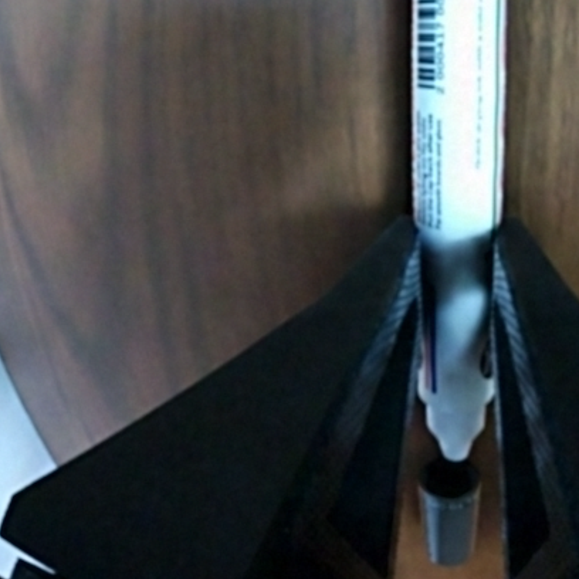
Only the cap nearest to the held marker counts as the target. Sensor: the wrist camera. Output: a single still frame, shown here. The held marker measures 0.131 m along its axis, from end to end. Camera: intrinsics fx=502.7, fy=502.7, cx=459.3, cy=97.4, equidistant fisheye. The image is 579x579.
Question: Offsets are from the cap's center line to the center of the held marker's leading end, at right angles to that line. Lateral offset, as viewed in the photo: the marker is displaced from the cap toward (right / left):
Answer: Right
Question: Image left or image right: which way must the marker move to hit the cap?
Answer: Image left
